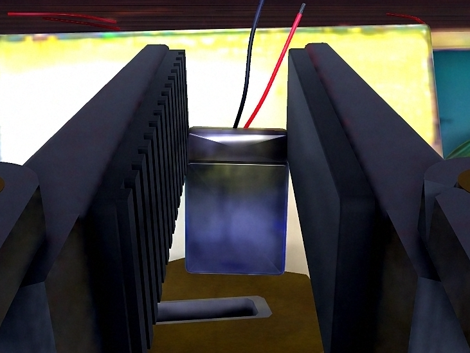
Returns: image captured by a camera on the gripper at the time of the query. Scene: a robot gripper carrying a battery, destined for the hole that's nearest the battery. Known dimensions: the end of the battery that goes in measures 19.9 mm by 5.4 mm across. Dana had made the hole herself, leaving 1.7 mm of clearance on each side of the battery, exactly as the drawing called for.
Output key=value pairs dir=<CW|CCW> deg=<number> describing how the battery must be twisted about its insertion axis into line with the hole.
dir=CCW deg=11
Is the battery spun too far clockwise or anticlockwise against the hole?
clockwise
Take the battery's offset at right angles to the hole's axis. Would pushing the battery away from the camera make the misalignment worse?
No
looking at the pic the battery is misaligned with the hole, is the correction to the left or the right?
to the left
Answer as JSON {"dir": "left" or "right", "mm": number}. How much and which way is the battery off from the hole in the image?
{"dir": "right", "mm": 6.7}
